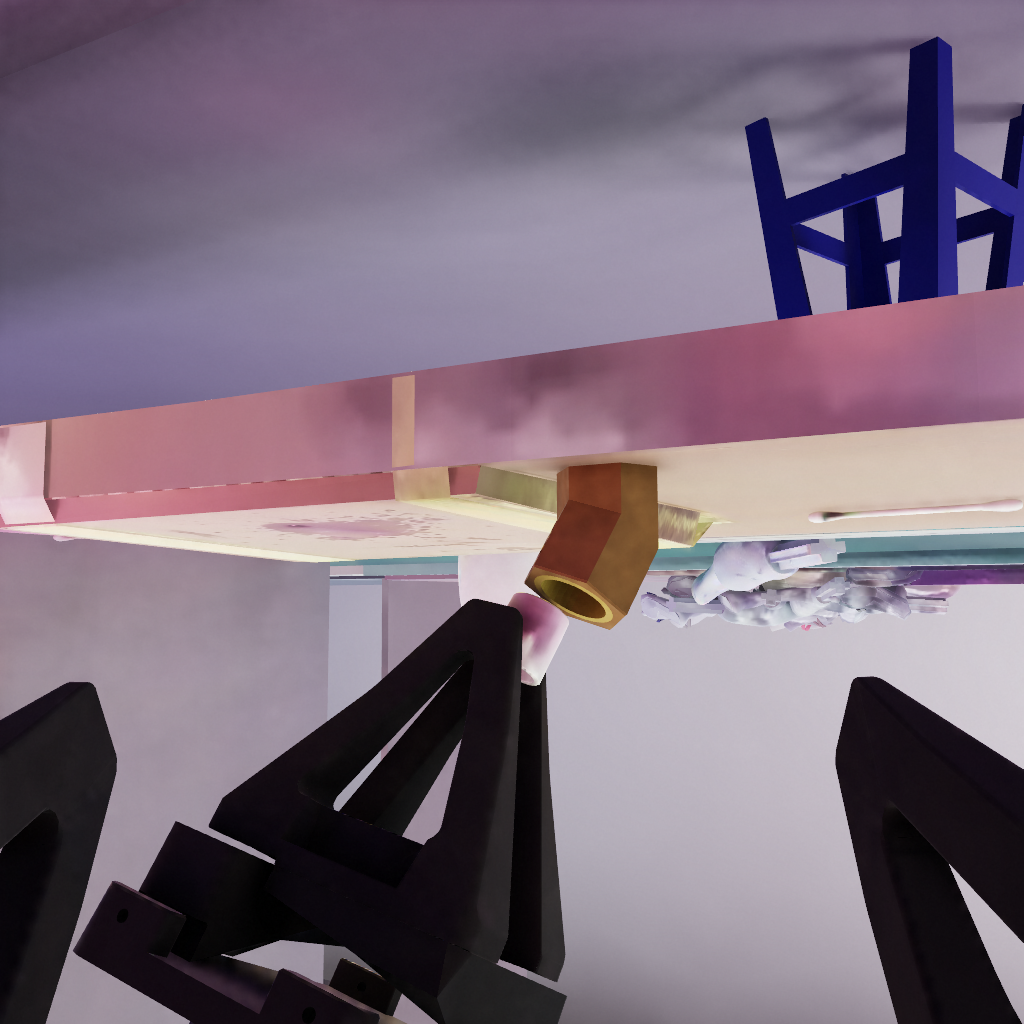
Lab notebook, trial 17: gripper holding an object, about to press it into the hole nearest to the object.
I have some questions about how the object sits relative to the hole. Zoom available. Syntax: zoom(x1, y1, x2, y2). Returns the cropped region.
zoom(450, 530, 670, 750)
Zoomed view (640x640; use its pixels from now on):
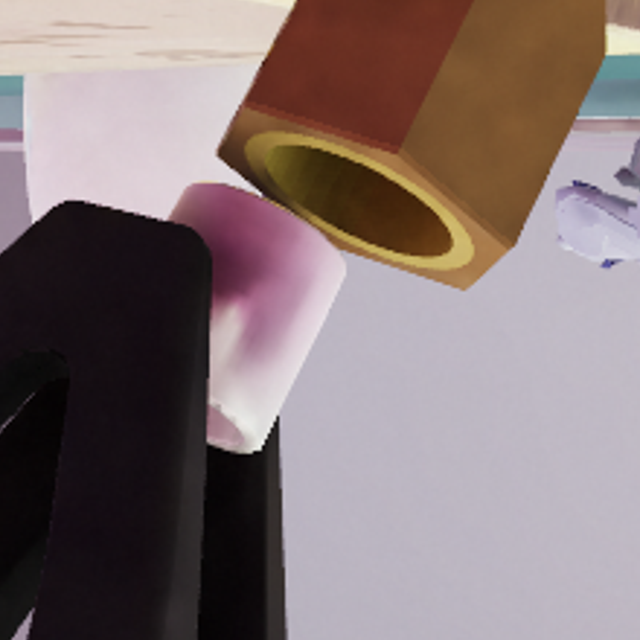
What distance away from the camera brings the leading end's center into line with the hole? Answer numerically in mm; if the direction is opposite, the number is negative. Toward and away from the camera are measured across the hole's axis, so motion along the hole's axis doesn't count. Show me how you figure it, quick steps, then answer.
Leading end at (266, 229), hole at (358, 201)
Gap along the axis ≈ 3.3 mm
Pushed straight in, it lands at (283, 196)
Its miss has a component of 29.9 px away from the camera
Scale that way ≈ 3.83 px/mm
Offset = 29.9 / 3.83 = 7.8 mm
Answer: -7.8
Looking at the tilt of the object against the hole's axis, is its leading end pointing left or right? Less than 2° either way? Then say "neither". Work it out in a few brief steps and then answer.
Leading end at (266, 229)
10 mm back along its center line: (214, 327)
If it were straight, that would be at (215, 328)
The difference has a component of 1.2 px left
At about 11.73 px/mm, that's 1.2 / 11.73 = 0.1 mm
Its back end leans asin(0.1 / 10) = 1° that way, so its leading end points right
Answer: neither
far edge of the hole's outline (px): (341, 231)
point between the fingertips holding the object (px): (172, 260)
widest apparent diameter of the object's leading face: 183 px
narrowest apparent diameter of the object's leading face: 55 px
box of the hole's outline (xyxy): [265, 144, 453, 257]
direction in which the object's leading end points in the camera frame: [0.46, -0.81, 0.37]
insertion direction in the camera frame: [0.45, -0.81, 0.38]
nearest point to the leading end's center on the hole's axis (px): (341, 235)
